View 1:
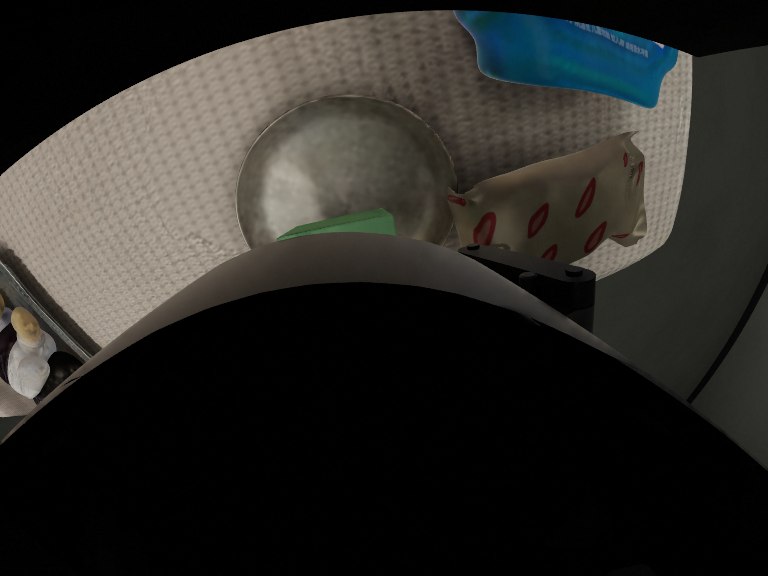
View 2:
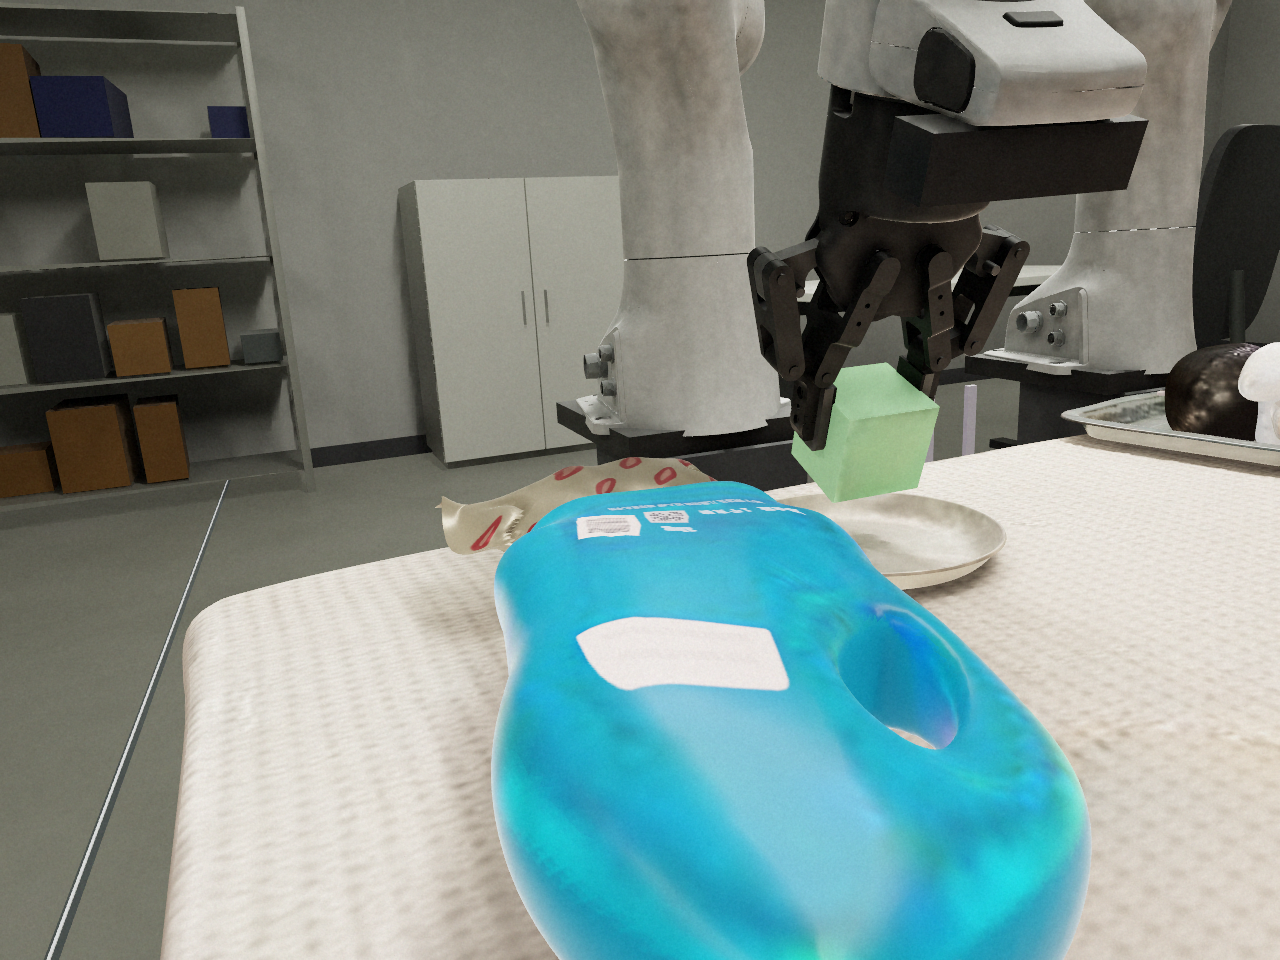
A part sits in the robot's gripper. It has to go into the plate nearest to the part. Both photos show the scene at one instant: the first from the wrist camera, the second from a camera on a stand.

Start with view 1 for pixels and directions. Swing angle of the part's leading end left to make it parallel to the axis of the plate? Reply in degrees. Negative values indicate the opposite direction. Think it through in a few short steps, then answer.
Leading end at (347, 258)
10 mm back along its center line: (347, 262)
If it were straight, that would be at (348, 268)
The difference has a component of 0.2 px left
At about 1.84 px/mm, that's 0.2 / 1.84 = 0.1 mm
Its back end leans asin(0.1 / 10) = 1° that way, so its leading end points right
So: 1
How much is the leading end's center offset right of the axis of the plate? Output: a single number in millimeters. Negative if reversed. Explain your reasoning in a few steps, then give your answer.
Leading end at (347, 258), plate at (348, 210)
Gap along the axis ≈ 25.3 mm
Pushed straight in, it lands at (345, 237)
Its miss has a component of 4.3 px left
Scale that way ≈ 1.61 px/mm
Offset = 4.3 / 1.61 = 2.7 mm
So: -2.7
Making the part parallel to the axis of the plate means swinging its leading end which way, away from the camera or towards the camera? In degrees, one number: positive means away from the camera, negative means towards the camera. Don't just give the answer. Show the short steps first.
If it were straight, the part would be seen about 32° from end-on
It's seen about 12° from end-on
Its back end leans 32 - 12 = 20° towards the camera, so its leading end points away from the camera
So: -20
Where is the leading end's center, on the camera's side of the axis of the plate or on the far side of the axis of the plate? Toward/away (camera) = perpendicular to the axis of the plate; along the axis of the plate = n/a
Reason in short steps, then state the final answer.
View 1: leading end at (347, 258), plate at (348, 210)
View 2: leading end at (852, 470), plate at (862, 526)
Let g be the gap along the axis, d the offset away from view 1's camera, and s the offset to the right in view 1
s ≈ -2.6 mm
In view 1 it looks 27.5 mm out along the axis: 0.41 g + 0.91 d + 0.01 s = 27.5
In view 2 it looks 29.6 mm out along the axis: 0.95 g + 0.28 d - 0.12 s = 29.6
Solving: g = 25.3 mm, d = 18.9 mm
So: Far side
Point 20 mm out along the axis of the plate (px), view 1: (349, 225)
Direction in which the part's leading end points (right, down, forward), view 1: [-0.10, -0.30, 0.95]
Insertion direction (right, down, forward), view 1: [-0.13, -0.61, 0.79]
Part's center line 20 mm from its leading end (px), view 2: (858, 438)
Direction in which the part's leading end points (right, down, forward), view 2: [-0.03, 0.83, 0.56]
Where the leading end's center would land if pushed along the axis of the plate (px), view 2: (852, 516)
